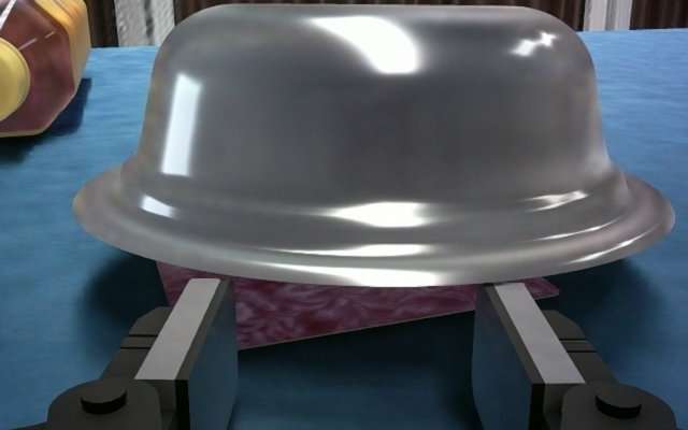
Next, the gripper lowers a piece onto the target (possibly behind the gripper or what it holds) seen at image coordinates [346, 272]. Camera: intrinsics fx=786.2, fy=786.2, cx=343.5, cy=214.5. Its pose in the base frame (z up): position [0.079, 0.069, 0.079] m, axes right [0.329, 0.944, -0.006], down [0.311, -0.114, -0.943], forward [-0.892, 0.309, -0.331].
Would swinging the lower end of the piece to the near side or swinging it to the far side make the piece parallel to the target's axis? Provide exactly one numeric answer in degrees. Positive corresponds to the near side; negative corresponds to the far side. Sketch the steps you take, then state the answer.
If it were straight, the piece would be seen about 73° from end-on
It's seen about 77° from end-on
Its top leans 77 - 73 = 4° to the far side, so its lower end points to the near side
Answer: -4
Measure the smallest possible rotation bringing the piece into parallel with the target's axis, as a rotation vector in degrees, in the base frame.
[2, 4, 0]
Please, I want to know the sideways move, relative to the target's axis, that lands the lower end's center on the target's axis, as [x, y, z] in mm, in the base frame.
[1.9, -6.7, 0.0]
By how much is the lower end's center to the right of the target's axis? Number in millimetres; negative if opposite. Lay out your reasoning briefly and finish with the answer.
Lower end at (370, 187), target at (346, 272)
Gap along the axis ≈ 20.6 mm
Pushed straight on, it lands at (369, 266)
Its miss has a component of 22.9 px right
Scale that way ≈ 4.04 px/mm
Offset = 22.9 / 4.04 = 5.7 mm
Answer: 5.7
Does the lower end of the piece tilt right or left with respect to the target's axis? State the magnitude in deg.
left, 1°
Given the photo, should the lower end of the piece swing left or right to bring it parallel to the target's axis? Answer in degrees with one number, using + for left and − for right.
-1
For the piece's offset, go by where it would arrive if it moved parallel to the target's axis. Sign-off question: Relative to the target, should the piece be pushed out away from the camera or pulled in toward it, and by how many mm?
In toward the camera, 4.1 mm
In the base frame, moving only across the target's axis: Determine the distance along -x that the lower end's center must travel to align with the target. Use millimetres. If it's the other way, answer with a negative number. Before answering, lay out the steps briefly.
Move right ≈ -5.7 mm, along [0.35, 0.94, 0.00]
Move to the far side ≈ -4.1 mm, along [-0.94, 0.35, 0.00]
x: -5.7 × 0.35 + -4.1 × -0.94 = 1.9 mm
Answer: -1.9
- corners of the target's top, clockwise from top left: (152, 254), (454, 215), (567, 293), (184, 358)
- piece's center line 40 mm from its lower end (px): (372, 16)
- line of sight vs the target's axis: 66°
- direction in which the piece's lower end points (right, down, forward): [-0.01, 0.96, 0.26]
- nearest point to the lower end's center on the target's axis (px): (346, 192)
